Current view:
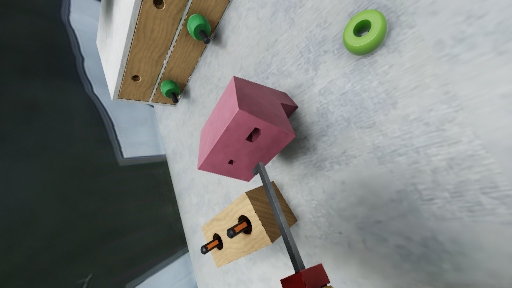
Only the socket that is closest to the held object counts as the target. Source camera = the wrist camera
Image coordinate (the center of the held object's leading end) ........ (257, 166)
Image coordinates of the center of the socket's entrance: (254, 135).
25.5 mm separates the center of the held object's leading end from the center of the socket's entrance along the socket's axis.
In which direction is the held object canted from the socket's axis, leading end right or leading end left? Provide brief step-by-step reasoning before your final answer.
Leading end at (257, 166)
50 mm back along its center line: (296, 273)
If it were straight, that would be at (279, 277)
The difference has a component of 17.5 px right
At about 2.73 px/mm, that's 17.5 / 2.73 = 6.4 mm
Its rear end leans asin(6.4 / 50) = 7° that way, so its leading end points left
Answer: Left

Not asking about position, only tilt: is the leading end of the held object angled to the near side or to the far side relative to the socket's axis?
Near side

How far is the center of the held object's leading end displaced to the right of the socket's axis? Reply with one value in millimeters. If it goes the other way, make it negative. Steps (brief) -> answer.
Leading end at (257, 166), socket at (254, 135)
Gap along the axis ≈ 25.5 mm
Pushed straight in, it lands at (250, 135)
Its miss has a component of 3.5 px left
Scale that way ≈ 1.52 px/mm
Offset = 3.5 / 1.52 = 2.3 mm
Answer: -2.3

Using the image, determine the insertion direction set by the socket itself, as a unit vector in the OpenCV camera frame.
[-0.16, -0.70, 0.70]

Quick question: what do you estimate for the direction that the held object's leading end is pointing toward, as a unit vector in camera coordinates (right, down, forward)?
[-0.29, -0.72, 0.63]

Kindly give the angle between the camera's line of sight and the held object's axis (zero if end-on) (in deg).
58°
